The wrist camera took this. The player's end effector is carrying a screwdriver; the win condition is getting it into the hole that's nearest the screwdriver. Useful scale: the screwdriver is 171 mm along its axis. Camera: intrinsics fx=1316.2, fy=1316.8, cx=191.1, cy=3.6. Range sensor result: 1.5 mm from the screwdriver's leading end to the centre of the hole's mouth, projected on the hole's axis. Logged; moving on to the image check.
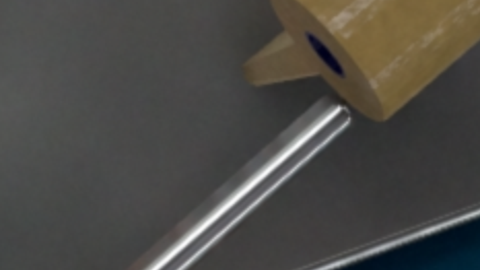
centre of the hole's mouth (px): (325, 54)
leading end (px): (345, 105)
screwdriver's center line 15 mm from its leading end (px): (237, 200)
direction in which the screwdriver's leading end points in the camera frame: [0.75, -0.64, 0.16]
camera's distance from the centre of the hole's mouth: 13.8 cm
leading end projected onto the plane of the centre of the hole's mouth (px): (356, 95)
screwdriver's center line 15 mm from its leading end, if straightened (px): (235, 198)
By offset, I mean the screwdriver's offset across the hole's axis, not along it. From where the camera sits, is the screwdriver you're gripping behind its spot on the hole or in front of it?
Behind
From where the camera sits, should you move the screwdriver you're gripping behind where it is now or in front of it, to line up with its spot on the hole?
In front
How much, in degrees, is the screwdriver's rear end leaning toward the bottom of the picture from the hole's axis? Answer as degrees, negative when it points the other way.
1
